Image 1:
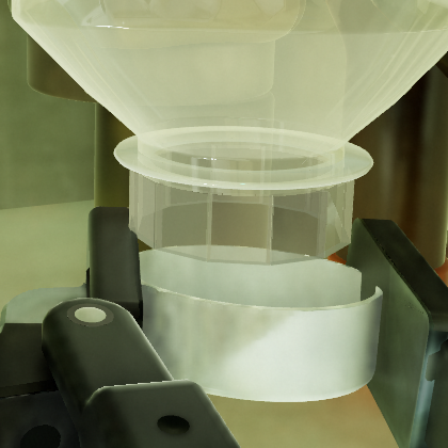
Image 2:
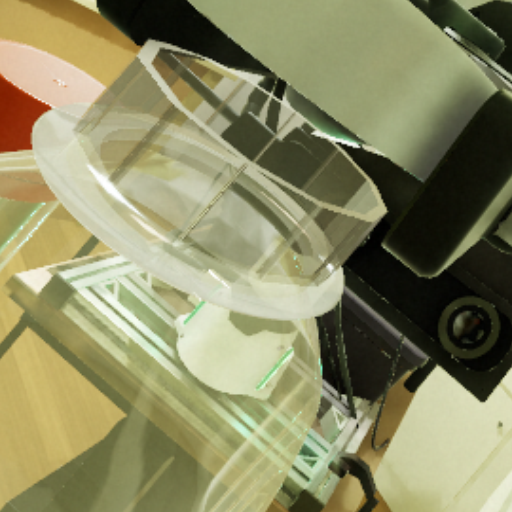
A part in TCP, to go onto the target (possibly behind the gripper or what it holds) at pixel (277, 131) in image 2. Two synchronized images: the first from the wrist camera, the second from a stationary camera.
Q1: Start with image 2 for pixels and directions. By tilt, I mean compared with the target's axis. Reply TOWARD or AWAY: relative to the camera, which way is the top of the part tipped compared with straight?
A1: AWAY

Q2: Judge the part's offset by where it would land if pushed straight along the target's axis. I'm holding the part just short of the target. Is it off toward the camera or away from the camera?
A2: It's off away from the camera.

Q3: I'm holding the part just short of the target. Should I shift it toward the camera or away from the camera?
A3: I should shift it toward the camera.

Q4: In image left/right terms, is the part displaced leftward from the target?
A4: No

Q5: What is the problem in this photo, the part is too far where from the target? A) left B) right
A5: B

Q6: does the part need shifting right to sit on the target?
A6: no
